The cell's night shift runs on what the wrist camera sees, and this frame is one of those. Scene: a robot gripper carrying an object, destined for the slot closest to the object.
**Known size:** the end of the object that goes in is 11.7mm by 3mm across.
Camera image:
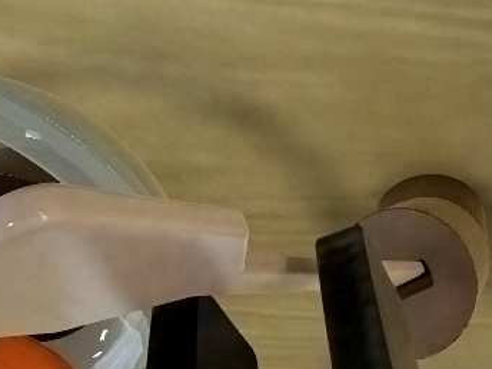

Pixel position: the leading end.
[404, 276]

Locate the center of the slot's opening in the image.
[401, 283]

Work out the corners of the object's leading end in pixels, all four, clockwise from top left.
[383, 279], [421, 261], [426, 272], [388, 290]

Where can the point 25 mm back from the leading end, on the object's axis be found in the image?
[378, 275]

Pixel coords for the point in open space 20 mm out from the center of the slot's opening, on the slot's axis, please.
[385, 298]

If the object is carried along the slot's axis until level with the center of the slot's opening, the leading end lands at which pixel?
[407, 273]

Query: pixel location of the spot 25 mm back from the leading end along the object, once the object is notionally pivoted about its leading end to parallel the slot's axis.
[384, 294]

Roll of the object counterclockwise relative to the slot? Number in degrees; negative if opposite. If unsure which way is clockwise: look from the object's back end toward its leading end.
2

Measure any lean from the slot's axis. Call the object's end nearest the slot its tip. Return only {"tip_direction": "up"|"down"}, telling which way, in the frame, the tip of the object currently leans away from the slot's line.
{"tip_direction": "down"}

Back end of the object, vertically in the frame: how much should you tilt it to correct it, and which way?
9°, down

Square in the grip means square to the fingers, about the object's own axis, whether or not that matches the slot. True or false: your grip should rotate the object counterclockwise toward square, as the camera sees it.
False

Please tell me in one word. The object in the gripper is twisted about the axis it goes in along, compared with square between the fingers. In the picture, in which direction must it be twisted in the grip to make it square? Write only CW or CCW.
CW

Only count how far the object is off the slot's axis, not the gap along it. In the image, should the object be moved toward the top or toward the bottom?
Bottom

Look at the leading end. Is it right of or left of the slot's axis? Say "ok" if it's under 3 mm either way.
ok

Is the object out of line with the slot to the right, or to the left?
right

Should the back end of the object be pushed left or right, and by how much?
Right, 3°

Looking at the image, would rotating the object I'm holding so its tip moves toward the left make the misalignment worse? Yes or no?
No

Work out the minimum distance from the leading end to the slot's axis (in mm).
3.0
